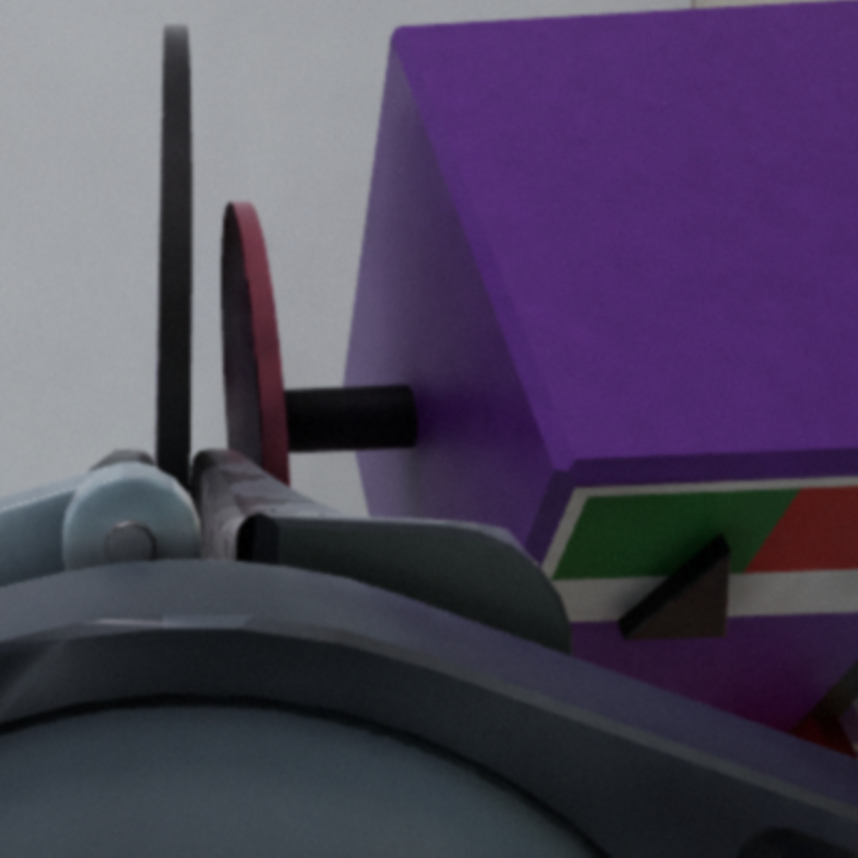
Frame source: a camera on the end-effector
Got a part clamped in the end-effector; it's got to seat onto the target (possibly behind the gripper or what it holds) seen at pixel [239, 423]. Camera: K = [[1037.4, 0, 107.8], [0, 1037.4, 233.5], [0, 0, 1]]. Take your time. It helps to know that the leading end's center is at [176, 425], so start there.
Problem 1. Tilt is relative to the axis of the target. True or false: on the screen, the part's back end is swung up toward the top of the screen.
True

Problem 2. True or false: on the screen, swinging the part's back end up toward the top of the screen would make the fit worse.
True

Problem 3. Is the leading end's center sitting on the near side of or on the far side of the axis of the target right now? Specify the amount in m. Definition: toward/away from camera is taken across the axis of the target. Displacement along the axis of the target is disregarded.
Can't tell exactly from this view: probably between 0.0170 m to the near side and 0.0060 m to the far side. A closer look or another angle would help.
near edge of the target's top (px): [260, 422]
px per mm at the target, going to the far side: 0.4
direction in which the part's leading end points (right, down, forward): [1.00, 0.02, -0.05]
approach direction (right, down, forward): [1.00, -0.05, -0.04]
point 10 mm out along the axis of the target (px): [186, 425]
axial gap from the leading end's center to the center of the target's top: 0.0119 m
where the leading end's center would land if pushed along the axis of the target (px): [239, 423]
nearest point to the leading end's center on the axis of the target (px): [176, 425]
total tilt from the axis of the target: 4°
